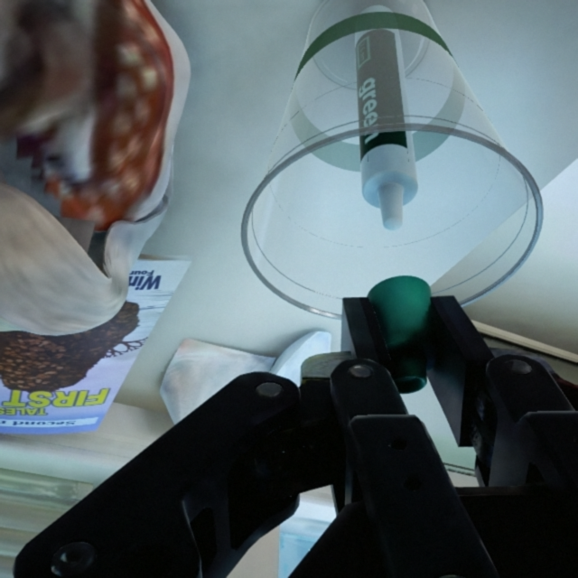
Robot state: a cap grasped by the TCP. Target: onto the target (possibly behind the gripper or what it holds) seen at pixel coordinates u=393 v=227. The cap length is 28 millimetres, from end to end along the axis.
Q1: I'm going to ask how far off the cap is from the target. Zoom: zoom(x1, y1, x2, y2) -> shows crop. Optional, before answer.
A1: zoom(258, 120, 578, 440)
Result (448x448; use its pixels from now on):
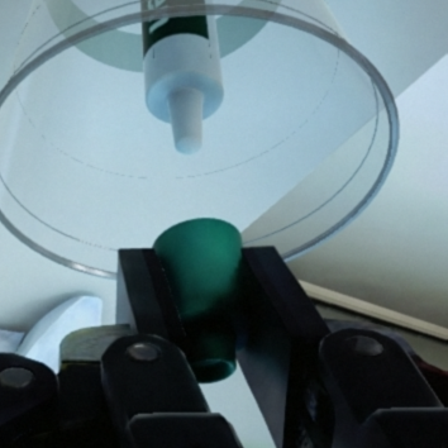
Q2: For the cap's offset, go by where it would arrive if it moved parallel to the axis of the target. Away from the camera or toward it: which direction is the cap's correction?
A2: Away from the camera.
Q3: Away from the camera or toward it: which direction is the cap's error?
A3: Toward the camera.
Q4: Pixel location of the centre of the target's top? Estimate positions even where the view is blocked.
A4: (189, 150)
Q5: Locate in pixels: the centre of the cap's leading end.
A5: (195, 242)
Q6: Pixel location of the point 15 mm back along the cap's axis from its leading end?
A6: (201, 309)
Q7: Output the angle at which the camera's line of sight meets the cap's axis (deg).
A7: 55.2
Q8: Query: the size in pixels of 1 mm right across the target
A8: 4.6
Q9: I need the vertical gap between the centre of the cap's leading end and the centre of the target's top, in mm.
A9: 29.8
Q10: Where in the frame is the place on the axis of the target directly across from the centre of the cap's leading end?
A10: (200, 263)
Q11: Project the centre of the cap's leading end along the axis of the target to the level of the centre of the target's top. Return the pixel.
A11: (184, 129)
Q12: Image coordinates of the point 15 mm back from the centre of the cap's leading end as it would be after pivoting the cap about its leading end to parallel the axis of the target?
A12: (201, 309)
